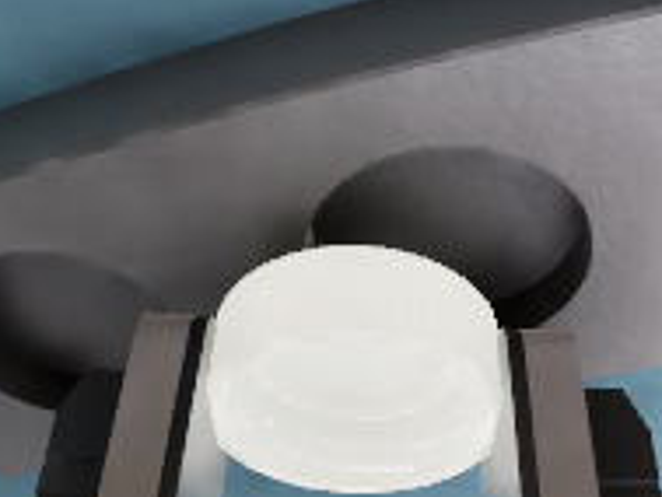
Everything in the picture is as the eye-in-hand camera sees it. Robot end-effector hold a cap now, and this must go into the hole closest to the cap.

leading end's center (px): [357, 332]
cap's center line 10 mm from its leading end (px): [353, 415]
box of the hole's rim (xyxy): [305, 145, 592, 349]
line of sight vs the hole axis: 45 deg
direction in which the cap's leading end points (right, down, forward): [0.02, -0.80, 0.60]
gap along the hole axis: 6.4 mm
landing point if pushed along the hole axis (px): [358, 287]
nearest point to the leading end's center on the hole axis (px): [451, 303]
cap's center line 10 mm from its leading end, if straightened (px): [354, 411]
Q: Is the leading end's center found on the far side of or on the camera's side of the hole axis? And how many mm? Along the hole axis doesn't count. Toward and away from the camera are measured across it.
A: far side, 4.5 mm
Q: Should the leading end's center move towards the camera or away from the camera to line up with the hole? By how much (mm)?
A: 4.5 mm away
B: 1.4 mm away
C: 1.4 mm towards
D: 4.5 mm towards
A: D
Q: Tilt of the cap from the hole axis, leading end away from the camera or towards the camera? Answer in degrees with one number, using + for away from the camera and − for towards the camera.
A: -4
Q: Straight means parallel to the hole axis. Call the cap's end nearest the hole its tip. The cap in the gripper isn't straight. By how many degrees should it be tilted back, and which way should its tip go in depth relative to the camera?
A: 4°, tip away from the camera
